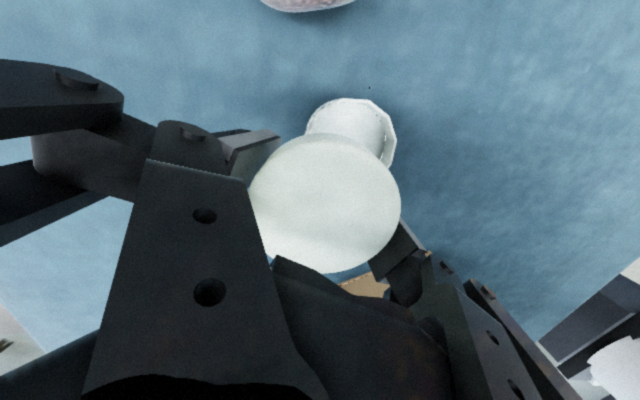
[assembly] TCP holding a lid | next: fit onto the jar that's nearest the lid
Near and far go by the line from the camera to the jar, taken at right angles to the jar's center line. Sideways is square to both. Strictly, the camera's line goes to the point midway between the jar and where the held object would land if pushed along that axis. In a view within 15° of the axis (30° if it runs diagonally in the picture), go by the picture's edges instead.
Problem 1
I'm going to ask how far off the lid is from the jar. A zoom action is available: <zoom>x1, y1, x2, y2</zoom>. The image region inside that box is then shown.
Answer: <zoom>220, 20, 470, 270</zoom>
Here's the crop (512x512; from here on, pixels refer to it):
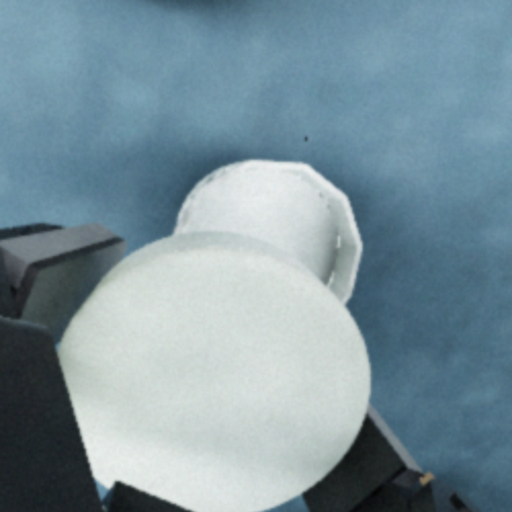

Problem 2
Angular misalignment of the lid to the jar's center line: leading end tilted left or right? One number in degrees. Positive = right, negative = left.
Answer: 1
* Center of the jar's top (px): x=265, y=267
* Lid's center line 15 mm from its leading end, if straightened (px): x=213, y=406
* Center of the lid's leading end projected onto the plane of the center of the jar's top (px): x=203, y=312

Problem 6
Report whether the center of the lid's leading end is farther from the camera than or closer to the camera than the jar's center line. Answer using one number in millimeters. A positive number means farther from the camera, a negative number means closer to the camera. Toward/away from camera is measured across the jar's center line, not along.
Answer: 5.6

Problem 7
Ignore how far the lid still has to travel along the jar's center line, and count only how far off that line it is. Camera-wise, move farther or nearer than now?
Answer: Nearer
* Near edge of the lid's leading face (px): x=154, y=240
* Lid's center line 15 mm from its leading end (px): x=212, y=407
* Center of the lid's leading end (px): x=209, y=366
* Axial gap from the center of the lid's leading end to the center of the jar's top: 33.9 mm
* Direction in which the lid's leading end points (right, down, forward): [-0.02, -0.47, 0.88]
